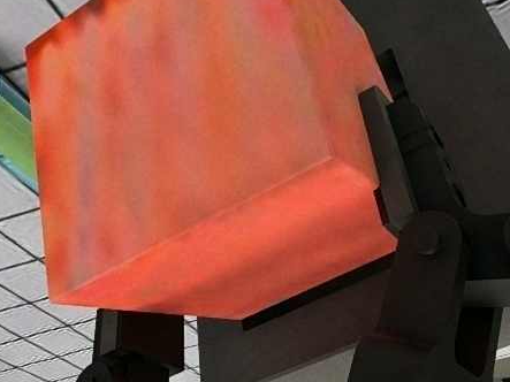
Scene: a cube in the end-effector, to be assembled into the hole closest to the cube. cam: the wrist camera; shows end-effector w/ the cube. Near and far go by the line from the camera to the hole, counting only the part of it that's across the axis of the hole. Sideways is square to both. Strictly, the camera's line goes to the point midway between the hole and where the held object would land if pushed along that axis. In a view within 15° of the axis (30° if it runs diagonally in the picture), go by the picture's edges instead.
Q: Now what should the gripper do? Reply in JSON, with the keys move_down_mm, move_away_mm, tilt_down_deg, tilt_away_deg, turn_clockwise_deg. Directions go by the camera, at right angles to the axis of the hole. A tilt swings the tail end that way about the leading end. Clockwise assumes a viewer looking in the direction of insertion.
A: {"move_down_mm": -0.5, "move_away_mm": -0.1, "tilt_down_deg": -4, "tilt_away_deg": 11, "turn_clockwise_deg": 1}

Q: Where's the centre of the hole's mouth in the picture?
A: [317, 184]

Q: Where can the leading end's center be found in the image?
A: [300, 173]

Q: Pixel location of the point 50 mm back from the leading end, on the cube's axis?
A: [202, 120]

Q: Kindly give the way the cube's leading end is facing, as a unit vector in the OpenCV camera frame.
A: [0.49, 0.31, 0.81]

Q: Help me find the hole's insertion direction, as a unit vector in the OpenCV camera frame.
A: [0.57, 0.46, 0.68]

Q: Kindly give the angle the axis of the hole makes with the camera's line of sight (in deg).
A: 42°

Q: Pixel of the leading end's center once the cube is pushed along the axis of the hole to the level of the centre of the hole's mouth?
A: [316, 185]
